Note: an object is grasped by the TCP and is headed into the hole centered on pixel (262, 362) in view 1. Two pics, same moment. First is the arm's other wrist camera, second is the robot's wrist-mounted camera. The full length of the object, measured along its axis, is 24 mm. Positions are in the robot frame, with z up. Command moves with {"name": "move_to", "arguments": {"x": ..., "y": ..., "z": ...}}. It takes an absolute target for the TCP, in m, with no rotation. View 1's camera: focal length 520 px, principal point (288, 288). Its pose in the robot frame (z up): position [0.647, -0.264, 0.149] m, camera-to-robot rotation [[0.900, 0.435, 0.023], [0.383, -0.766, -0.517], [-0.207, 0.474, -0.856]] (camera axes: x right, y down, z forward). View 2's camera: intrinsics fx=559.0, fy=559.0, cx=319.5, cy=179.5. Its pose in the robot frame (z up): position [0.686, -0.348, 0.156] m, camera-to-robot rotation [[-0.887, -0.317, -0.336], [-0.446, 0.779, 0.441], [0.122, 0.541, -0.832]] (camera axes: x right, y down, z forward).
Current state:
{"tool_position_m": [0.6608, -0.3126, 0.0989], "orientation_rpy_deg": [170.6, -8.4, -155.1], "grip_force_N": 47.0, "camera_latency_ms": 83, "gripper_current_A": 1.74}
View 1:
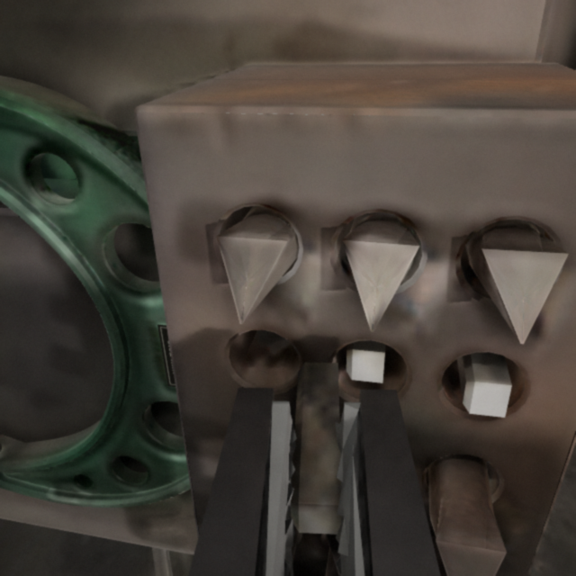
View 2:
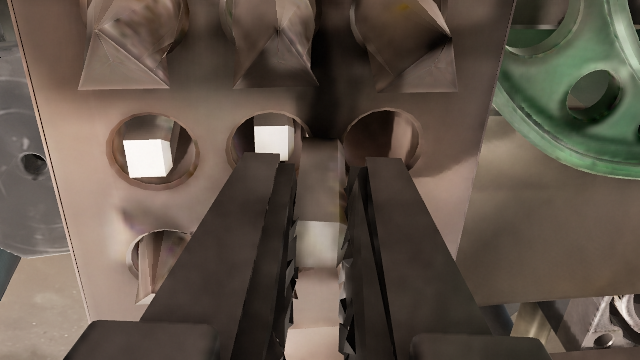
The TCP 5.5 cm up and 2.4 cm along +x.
{"name": "move_to", "arguments": {"x": 0.6848, "y": -0.3126, "z": 0.1539}}

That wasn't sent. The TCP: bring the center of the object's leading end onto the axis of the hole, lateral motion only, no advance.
{"name": "move_to", "arguments": {"x": 0.6523, "y": -0.3166, "z": 0.0989}}
